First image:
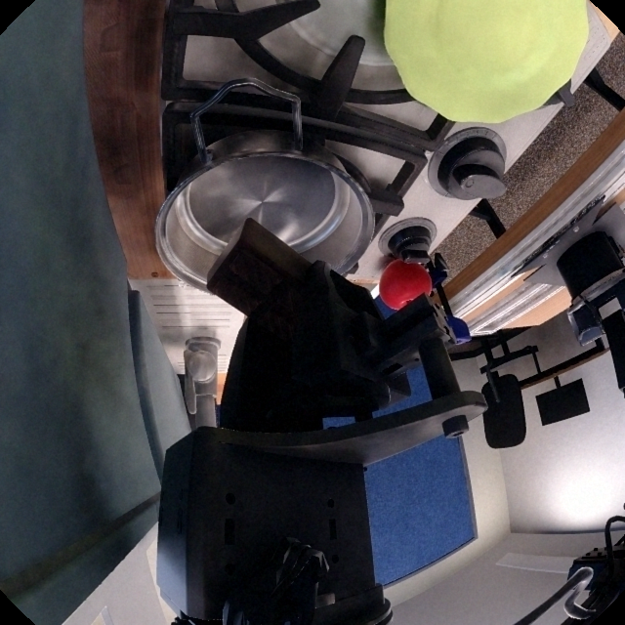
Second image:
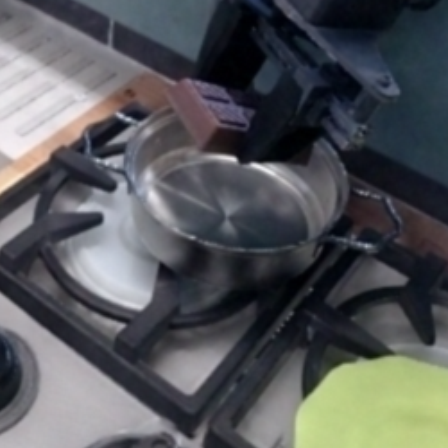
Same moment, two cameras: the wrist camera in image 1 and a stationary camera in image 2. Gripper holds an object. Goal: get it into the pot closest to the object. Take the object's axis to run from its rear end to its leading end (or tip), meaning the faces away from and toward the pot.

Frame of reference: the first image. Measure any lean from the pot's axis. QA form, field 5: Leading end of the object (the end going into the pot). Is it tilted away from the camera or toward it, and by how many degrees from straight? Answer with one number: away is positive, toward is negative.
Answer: 24.4°

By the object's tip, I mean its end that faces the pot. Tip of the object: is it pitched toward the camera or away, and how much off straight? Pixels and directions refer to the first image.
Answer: Away, 24.4°

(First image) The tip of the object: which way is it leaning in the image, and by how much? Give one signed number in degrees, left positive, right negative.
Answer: -15.1°

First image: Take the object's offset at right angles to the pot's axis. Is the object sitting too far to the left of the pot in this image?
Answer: No

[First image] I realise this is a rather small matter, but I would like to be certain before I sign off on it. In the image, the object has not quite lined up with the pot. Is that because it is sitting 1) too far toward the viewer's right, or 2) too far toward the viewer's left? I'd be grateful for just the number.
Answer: 1

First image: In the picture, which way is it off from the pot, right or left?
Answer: right
